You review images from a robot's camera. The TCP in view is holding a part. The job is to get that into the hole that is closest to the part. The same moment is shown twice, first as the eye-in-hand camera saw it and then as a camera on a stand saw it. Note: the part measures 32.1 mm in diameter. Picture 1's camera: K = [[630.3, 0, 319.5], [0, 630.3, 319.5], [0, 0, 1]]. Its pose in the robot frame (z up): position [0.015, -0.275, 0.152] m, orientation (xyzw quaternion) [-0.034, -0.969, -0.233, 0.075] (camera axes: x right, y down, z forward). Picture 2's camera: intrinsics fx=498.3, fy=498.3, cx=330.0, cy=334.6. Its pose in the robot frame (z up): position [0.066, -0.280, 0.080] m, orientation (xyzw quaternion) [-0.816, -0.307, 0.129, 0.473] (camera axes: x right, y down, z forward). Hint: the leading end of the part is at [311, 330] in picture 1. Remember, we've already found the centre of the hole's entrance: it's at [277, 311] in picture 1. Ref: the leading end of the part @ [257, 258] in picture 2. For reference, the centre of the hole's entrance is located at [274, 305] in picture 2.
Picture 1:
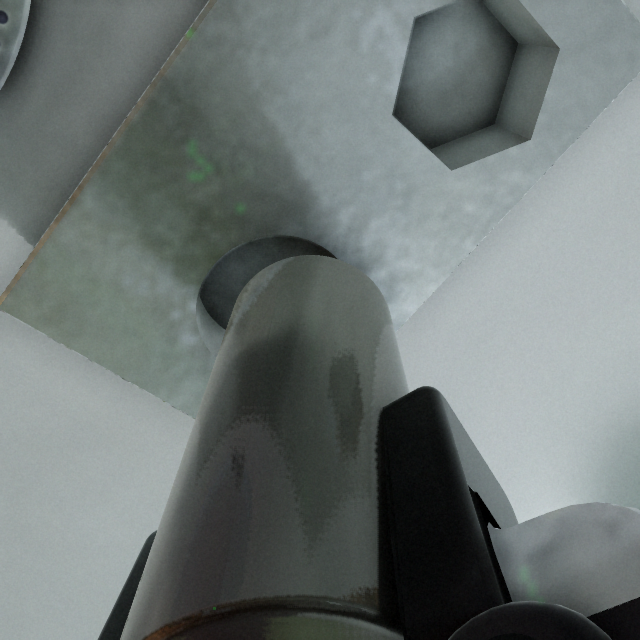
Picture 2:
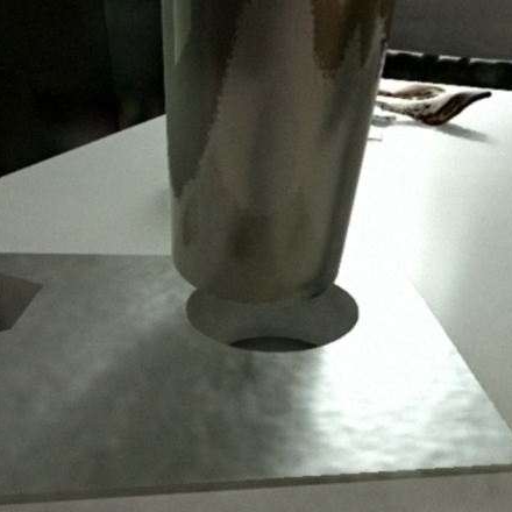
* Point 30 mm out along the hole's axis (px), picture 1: [295, 389]
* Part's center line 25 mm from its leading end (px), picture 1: [308, 394]
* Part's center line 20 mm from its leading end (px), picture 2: [266, 158]
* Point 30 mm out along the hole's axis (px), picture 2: [278, 143]
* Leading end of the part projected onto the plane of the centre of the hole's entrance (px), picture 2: [257, 292]
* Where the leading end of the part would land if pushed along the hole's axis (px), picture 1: [306, 314]
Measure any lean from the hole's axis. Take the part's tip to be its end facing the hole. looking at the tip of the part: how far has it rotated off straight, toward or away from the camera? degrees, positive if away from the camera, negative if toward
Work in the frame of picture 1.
+5°
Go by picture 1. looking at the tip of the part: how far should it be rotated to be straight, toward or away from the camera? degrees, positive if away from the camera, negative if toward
-5°
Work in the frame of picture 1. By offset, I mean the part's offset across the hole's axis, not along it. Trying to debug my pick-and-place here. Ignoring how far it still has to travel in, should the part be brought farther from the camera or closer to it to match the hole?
Closer
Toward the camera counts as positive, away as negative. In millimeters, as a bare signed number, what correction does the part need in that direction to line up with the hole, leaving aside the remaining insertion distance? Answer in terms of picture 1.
2
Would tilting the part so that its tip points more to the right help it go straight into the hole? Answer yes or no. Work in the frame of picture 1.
no
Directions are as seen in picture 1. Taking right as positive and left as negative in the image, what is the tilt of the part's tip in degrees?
9°
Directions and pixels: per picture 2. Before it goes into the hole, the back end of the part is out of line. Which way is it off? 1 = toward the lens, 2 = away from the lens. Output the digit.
1
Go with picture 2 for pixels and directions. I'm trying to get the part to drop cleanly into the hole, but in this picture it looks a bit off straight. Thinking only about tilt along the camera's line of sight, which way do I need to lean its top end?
Away from the camera
